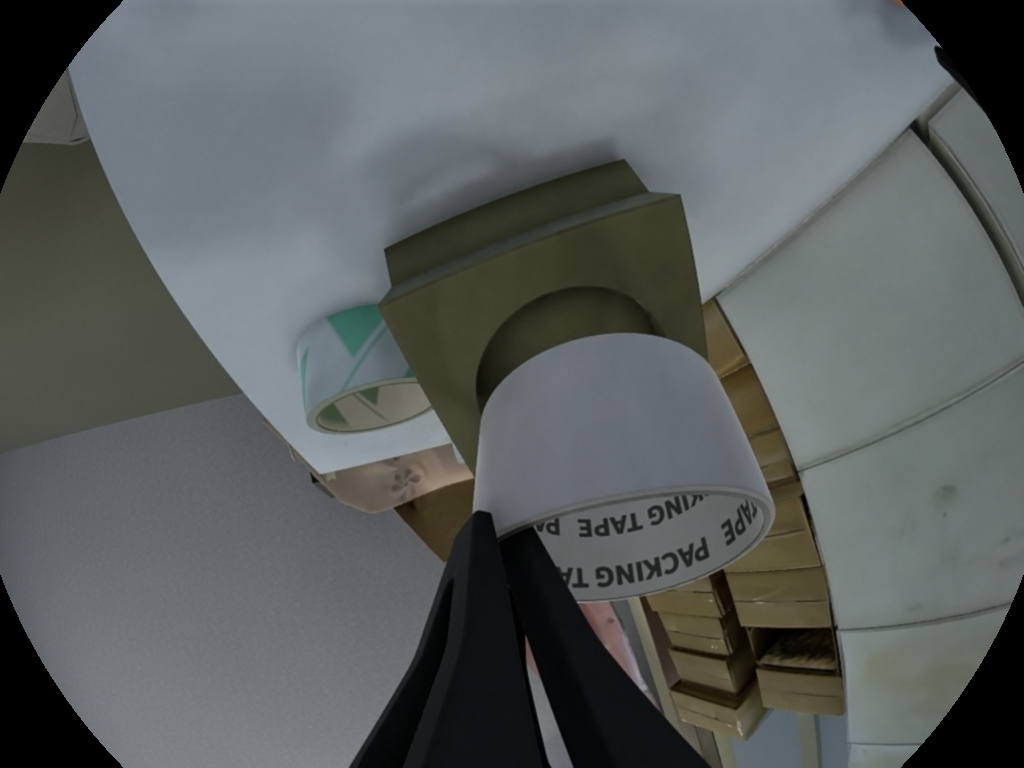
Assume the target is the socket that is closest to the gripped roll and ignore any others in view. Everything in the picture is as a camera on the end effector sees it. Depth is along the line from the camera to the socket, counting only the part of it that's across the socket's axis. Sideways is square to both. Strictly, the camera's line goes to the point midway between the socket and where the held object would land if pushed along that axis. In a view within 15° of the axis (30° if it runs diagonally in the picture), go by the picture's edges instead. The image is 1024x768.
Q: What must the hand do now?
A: Swing the gripped roll's tail end 13 degrees to the right and 10 degrees nearer to the camera, pivoting on its leading end. Shift the gripped roll 0.7 mm to the left. Then push it straight in.
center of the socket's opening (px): (579, 386)
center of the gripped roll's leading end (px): (605, 433)
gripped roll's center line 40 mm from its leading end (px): (623, 545)
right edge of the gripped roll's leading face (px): (722, 394)
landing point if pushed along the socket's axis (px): (580, 385)
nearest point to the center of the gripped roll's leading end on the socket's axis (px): (603, 435)
